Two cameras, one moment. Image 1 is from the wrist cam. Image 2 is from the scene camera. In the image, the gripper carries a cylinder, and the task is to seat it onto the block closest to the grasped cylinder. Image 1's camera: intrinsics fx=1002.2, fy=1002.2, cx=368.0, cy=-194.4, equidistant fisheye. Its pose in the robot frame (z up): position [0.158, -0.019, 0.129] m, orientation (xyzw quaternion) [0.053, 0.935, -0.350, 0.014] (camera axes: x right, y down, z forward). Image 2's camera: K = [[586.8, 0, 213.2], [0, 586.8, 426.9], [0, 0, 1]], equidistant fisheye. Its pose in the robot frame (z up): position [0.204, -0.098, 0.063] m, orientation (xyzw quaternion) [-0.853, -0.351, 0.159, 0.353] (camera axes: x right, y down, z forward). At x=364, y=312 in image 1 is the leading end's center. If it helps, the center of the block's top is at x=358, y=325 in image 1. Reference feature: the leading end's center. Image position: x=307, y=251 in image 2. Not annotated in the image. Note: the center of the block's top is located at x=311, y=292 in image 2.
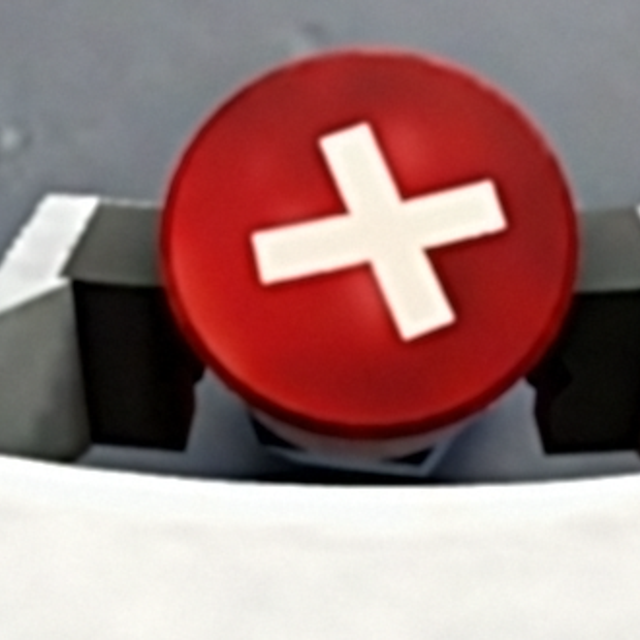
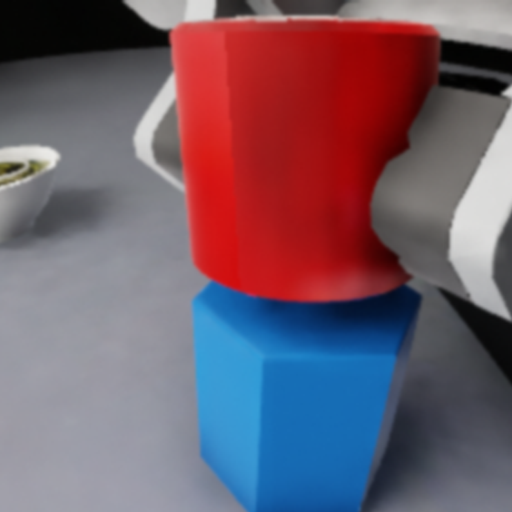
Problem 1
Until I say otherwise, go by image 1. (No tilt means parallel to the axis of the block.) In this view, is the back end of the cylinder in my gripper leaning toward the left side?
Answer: No
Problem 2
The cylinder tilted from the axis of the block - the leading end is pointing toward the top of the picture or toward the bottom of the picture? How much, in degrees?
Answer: Up, 0.4 degrees
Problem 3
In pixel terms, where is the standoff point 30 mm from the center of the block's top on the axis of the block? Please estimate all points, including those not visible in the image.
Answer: x=330, y=254
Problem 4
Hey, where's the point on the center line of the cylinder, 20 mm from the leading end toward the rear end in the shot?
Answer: x=367, y=265
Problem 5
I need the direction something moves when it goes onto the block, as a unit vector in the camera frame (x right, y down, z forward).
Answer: [0.06, 0.65, 0.76]
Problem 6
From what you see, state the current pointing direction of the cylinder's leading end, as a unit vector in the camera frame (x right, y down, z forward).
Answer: [-0.02, 0.65, 0.76]
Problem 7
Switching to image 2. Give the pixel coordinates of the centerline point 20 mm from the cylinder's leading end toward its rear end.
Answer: x=306, y=104
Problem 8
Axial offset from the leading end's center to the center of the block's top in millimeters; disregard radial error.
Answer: 6.1 mm
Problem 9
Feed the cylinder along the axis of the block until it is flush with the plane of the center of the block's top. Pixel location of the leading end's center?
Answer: x=304, y=290
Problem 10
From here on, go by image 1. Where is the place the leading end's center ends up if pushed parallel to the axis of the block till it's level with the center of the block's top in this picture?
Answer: x=368, y=323
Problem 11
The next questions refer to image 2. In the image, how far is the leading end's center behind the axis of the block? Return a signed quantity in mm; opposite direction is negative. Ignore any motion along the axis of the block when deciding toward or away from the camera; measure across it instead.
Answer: 0.6
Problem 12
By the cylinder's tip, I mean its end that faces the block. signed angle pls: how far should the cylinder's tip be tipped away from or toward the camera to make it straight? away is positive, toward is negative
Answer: +3.3°
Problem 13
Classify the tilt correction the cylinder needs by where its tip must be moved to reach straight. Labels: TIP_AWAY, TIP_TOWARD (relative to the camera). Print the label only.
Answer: TIP_AWAY
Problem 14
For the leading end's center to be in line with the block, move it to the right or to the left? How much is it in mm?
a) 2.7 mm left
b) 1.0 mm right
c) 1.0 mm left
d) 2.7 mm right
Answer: b
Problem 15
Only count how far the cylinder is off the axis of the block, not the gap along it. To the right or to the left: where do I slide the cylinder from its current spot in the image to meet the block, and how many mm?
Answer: To the right, 1.0 mm
